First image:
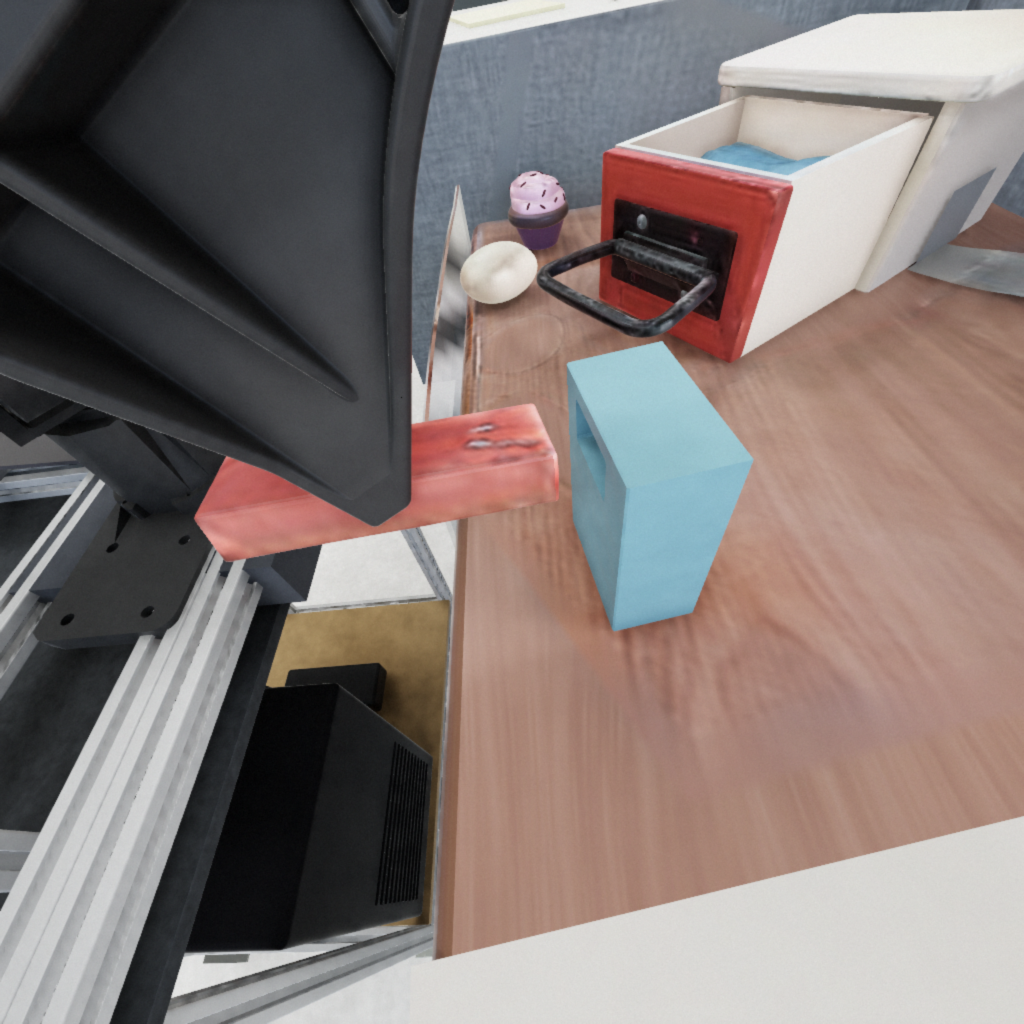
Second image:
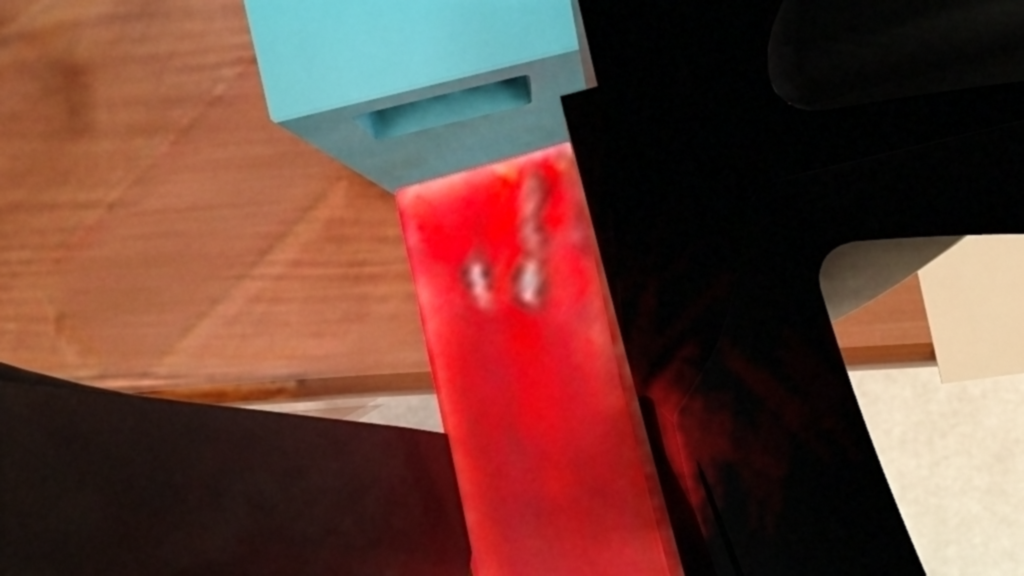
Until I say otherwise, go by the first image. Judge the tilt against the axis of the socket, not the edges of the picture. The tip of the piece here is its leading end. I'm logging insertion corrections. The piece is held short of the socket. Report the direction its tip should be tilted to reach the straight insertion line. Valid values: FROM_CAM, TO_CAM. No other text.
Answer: TO_CAM
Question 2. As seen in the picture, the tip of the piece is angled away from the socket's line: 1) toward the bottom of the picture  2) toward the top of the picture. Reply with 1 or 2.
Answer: 1
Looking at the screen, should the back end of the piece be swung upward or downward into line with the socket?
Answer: downward
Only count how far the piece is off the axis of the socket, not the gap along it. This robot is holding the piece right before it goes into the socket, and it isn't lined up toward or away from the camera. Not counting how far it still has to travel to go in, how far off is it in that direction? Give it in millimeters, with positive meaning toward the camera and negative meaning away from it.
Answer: +10.2 mm
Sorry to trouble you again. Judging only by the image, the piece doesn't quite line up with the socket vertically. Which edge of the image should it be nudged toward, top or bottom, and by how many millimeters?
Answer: Bottom, 2.6 mm
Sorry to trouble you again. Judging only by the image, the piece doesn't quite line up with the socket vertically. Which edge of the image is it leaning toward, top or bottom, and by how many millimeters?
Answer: Top, 2.6 mm
